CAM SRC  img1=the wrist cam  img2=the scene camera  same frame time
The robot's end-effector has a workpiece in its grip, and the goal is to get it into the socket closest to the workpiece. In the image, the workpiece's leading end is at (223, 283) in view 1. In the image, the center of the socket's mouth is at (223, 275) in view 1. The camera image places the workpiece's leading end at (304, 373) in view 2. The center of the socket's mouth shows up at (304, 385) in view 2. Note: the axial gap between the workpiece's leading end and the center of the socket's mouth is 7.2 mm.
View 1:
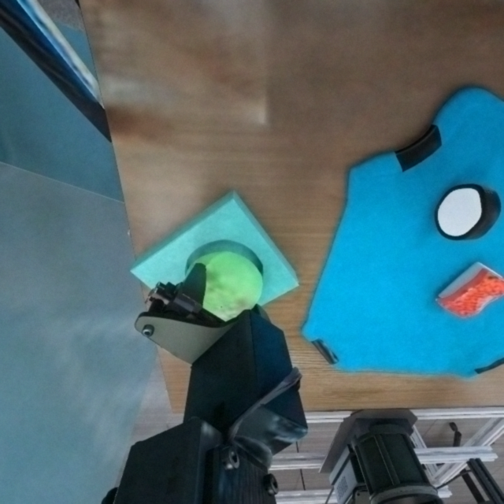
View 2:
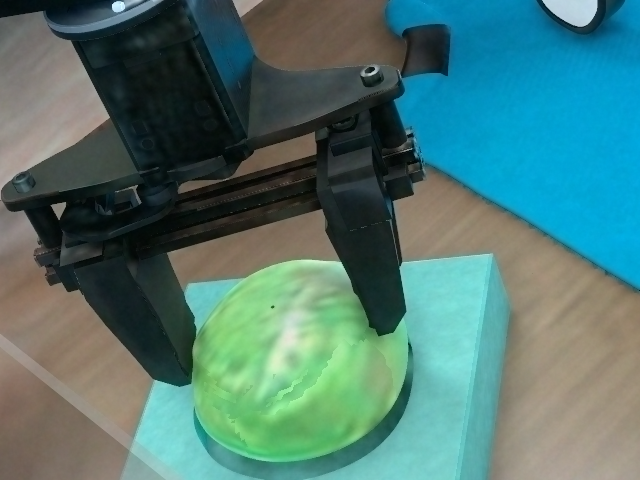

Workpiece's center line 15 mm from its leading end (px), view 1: (222, 295)
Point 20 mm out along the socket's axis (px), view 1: (222, 290)
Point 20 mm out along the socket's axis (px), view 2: (281, 337)
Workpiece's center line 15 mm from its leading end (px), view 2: (286, 337)
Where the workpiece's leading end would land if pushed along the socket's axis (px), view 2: (313, 390)
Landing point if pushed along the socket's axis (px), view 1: (224, 278)
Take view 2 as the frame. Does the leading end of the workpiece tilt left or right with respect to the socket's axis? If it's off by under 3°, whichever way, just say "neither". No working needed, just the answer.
neither
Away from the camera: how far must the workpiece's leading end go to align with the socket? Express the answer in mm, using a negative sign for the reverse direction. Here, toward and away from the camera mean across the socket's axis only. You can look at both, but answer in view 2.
+3.3
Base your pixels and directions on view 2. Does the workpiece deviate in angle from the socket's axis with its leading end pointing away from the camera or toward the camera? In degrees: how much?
0°
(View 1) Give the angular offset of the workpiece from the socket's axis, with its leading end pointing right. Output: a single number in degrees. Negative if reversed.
+1
